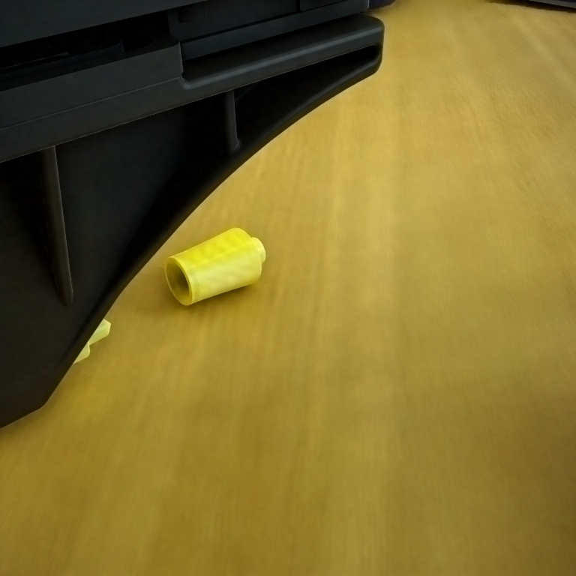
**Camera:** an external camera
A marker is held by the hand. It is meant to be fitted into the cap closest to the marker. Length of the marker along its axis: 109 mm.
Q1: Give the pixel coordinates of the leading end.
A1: [110, 323]
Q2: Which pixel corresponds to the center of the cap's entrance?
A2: [177, 281]
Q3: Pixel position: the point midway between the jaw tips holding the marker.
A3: [7, 389]
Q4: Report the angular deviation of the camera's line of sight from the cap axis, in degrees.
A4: 66.5°
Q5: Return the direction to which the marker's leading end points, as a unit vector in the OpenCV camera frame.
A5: [0.76, -0.35, 0.56]
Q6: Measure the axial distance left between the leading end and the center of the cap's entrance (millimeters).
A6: 25.7 mm
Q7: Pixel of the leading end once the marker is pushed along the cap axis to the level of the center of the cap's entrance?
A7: [191, 289]
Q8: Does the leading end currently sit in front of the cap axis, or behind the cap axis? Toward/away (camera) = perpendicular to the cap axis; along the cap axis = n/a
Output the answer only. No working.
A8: In front
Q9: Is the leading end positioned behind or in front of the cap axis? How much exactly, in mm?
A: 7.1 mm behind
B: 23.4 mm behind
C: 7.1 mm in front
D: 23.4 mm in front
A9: C
